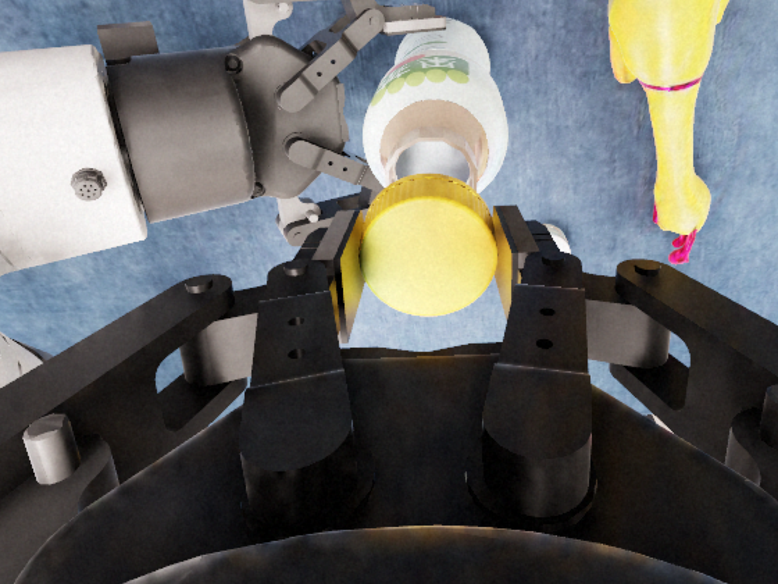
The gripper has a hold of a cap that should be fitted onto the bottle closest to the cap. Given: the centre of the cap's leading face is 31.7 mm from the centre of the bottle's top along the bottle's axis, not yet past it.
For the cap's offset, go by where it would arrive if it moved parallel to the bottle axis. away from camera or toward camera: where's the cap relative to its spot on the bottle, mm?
away from camera, 3 mm
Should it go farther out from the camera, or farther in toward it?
Farther in toward the camera, 3 mm.
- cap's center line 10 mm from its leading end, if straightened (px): (428, 248)
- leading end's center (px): (428, 232)
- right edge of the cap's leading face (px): (493, 234)
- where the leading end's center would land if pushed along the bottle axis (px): (430, 189)
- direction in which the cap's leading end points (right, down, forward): [-0.02, -0.40, 0.91]
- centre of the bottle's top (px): (431, 181)
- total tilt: 1°
